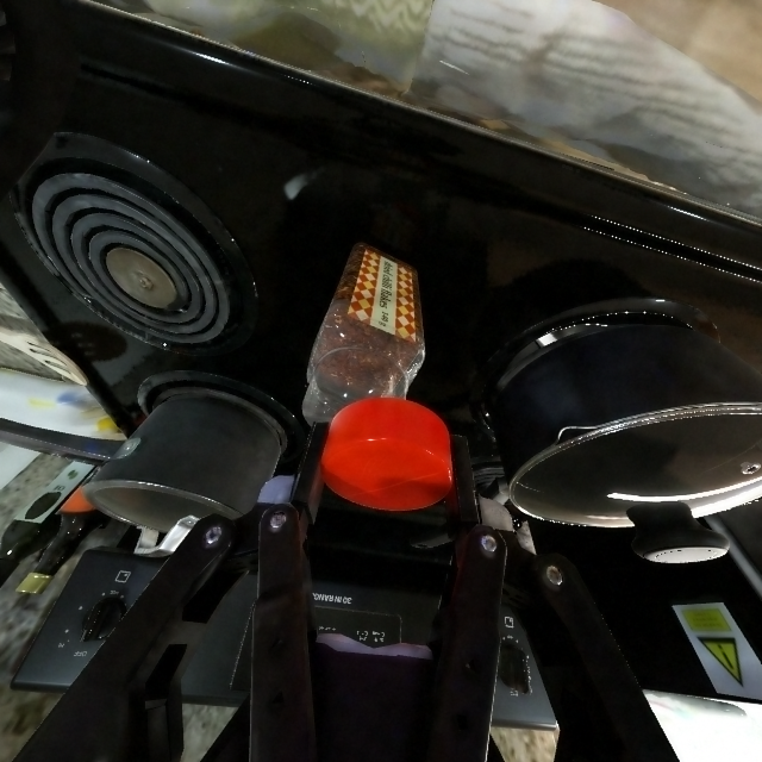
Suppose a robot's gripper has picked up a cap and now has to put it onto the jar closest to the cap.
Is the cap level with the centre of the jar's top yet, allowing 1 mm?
No
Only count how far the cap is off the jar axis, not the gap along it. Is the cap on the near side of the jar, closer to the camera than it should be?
No
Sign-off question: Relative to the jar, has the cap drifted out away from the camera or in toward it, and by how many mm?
Out away from the camera, 3.6 mm
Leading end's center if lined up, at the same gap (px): (351, 430)
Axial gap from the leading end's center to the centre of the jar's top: 7.1 mm
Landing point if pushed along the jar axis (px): (389, 426)
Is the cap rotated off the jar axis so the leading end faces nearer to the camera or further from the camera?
Further
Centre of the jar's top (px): (354, 417)
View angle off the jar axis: 53°
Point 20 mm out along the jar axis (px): (347, 455)
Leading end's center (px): (388, 438)
